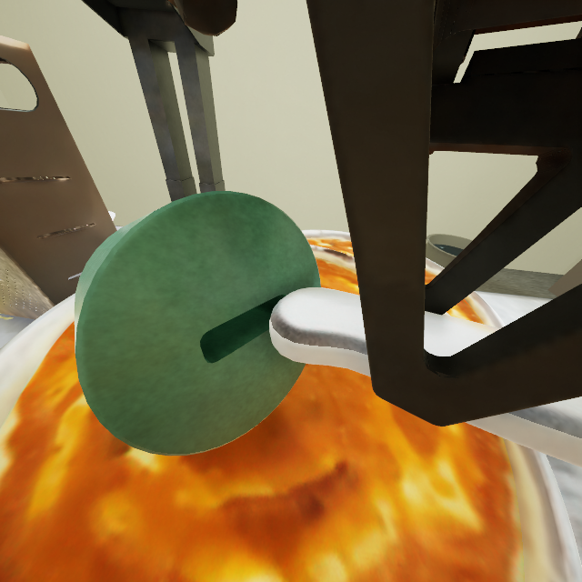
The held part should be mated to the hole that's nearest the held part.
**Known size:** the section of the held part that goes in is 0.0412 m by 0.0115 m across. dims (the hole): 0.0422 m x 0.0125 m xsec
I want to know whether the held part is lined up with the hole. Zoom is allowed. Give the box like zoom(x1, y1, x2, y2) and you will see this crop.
zoom(150, 200, 360, 410)
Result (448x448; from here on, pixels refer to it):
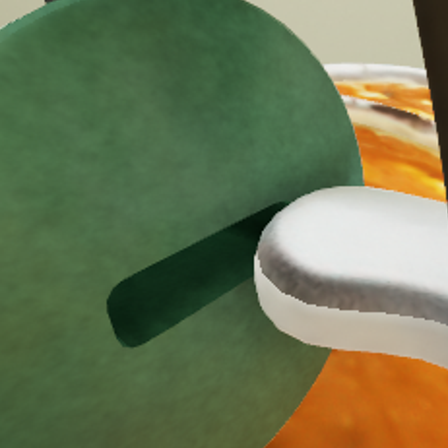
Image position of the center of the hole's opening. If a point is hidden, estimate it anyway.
(220, 263)
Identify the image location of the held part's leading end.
(279, 226)
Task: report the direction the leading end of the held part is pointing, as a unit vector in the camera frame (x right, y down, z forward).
[-0.86, -0.25, 0.45]
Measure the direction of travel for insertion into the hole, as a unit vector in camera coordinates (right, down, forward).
[-0.73, -0.13, 0.67]
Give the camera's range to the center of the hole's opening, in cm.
8.1 cm
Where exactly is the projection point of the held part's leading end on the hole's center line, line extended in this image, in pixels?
(229, 267)
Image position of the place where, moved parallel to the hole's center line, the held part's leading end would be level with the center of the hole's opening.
(270, 224)
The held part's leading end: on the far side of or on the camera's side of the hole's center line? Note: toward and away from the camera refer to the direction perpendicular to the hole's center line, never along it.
far side
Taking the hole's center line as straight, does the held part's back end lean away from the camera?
yes
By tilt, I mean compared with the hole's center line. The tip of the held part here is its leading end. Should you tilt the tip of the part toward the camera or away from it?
away
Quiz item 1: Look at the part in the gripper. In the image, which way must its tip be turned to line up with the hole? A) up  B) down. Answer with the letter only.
B
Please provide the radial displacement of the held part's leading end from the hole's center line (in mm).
14
